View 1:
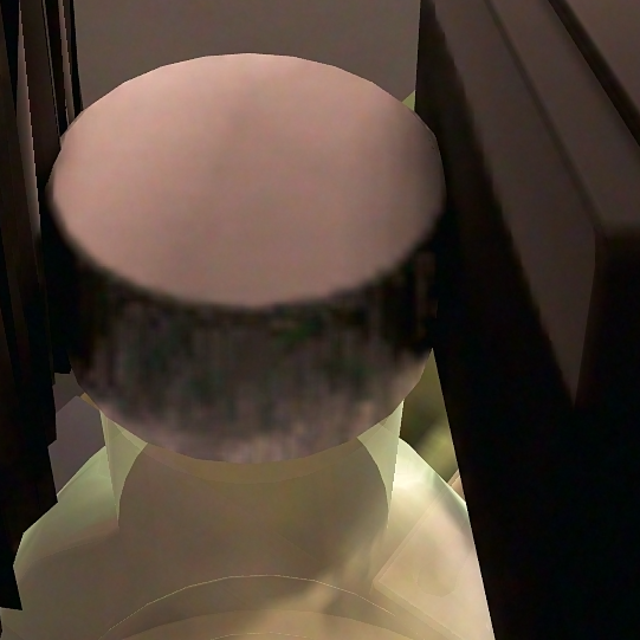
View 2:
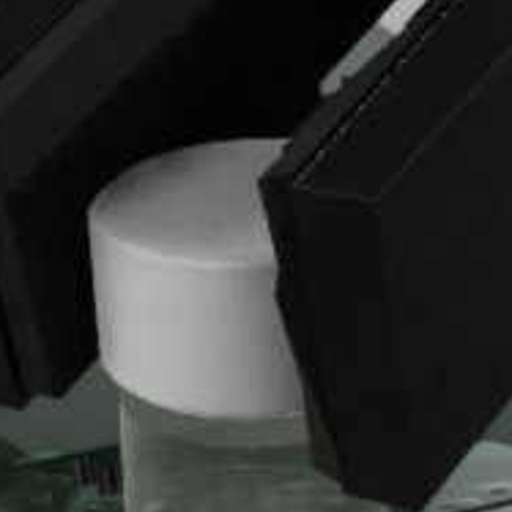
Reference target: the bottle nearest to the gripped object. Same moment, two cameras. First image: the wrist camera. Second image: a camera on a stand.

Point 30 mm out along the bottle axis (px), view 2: [243, 35]
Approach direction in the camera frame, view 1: [-0.02, 0.73, 0.68]
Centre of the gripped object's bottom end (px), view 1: [249, 320]
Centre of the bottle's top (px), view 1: [251, 347]
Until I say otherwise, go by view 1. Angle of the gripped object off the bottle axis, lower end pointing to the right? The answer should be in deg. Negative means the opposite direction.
0
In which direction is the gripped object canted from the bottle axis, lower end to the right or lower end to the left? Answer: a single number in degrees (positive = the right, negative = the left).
0
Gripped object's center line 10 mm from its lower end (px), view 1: [249, 211]
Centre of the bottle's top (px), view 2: [253, 388]
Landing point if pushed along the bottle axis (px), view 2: [255, 387]
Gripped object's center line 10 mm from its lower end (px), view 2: [247, 240]
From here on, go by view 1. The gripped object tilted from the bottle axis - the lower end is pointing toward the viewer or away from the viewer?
Toward
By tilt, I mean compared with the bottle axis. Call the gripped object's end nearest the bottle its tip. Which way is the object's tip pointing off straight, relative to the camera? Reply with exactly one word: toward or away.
toward
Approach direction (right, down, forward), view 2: [0.05, 0.91, 0.42]
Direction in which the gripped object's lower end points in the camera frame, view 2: [0.08, 0.89, 0.44]
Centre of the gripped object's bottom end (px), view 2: [254, 352]
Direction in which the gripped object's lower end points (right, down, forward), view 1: [-0.02, 0.76, 0.65]
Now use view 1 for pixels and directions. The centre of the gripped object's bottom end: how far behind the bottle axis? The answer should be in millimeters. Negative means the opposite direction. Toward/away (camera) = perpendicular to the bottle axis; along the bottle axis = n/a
-0.2
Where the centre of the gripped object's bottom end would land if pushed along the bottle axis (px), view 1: [250, 349]
